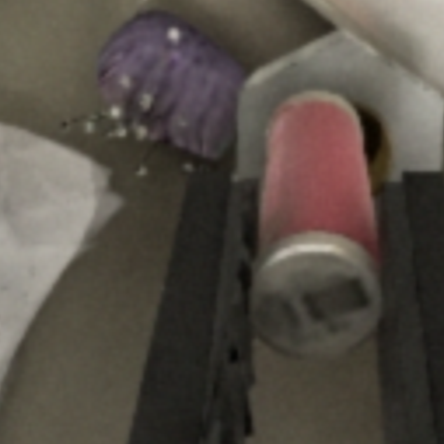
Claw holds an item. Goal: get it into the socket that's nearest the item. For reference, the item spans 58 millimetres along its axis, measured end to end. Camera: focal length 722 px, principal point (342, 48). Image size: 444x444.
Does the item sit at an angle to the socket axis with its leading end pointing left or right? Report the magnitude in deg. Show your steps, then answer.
Leading end at (314, 134)
50 mm back along its center line: (315, 275)
If it were straight, that would be at (311, 198)
The difference has a component of 3.5 px right
At about 6.55 px/mm, that's 3.5 / 6.55 = 0.5 mm
Its back end leans asin(0.5 / 50) = 1° that way, so its leading end points left
So: 1° left

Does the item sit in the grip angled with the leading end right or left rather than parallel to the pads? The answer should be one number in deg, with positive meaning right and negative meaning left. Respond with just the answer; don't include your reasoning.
0

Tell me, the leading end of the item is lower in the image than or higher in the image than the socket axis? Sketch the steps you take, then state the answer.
Leading end at (314, 134), socket at (340, 155)
Gap along the axis ≈ 3.1 mm
Pushed straight in, it lands at (314, 131)
Its miss has a component of 24.0 px up in the image
Scale that way ≈ 4.39 px/mm
Offset = 24.0 / 4.39 = 5.5 mm
So: Higher

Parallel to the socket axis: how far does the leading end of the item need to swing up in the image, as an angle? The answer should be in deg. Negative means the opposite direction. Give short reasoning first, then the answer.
Leading end at (314, 134)
50 mm back along its center line: (315, 275)
If it were straight, that would be at (311, 198)
The difference has a component of 80.3 px down in the image
At about 6.39 px/mm, that's 80.3 / 6.39 = 12.6 mm
Its back end leans asin(12.6 / 50) = 15° that way, so its leading end points up in the image
So: -15
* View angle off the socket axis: 13°
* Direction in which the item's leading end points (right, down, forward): [-0.04, -0.33, 0.94]
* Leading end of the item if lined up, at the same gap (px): (340, 158)
